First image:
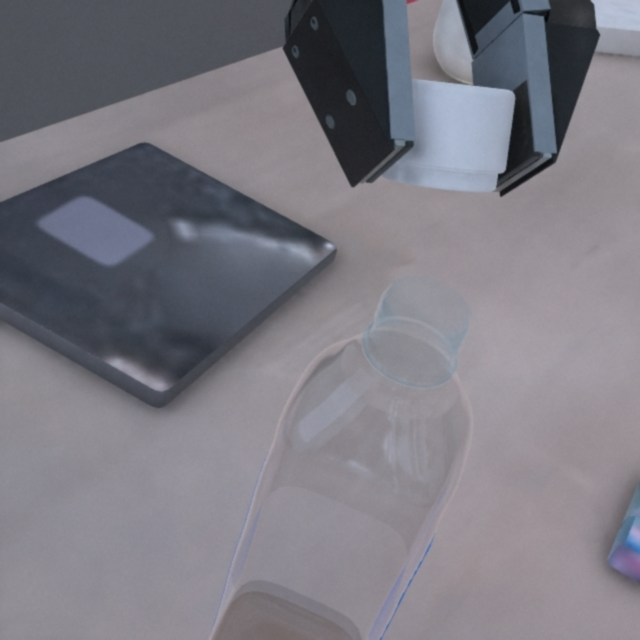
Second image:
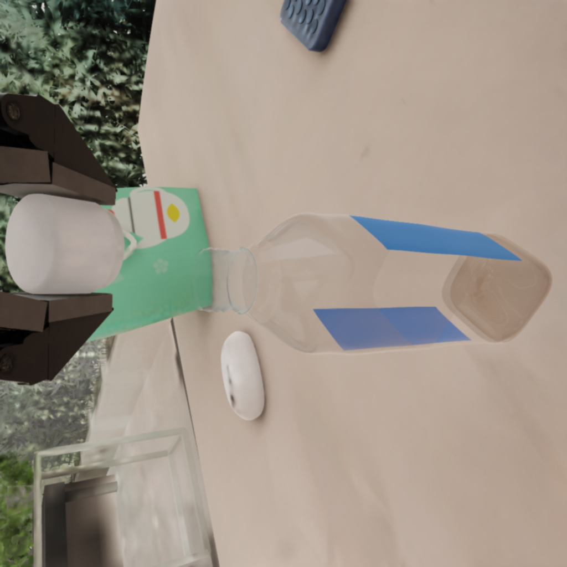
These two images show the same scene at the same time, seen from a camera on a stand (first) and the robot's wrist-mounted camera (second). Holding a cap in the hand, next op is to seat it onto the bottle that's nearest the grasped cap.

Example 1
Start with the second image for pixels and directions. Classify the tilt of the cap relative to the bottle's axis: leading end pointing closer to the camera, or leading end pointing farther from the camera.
farther
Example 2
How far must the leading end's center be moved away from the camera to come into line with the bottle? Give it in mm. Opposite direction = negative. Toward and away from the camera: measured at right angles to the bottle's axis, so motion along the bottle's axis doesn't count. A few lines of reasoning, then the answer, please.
The second image: leading end at (98, 248), bottle at (205, 279)
The first image: leading end at (437, 182), bottle at (426, 310)
Let g be the gap along the axis, d the offset away from the second image's camera, and s the offset downward in the second image
s ≈ -10.3 mm
In the second image it looks 38.1 mm out along the axis: 0.94 g + 0.35 d + 0.01 s = 38.1
In the first image it looks 30.9 mm out along the axis: 0.8 g - 0.51 d + 0.32 s = 30.9
Solving: g = 41.4 mm, d = -2.1 mm
So: 2.1
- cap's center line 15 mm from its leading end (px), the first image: (446, 122)
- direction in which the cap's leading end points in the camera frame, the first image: [-0.11, 0.96, 0.25]
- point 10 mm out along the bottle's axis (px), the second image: (182, 279)
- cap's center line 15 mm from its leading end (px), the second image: (58, 245)
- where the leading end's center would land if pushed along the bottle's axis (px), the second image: (208, 254)
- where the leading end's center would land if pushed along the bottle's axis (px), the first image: (391, 304)
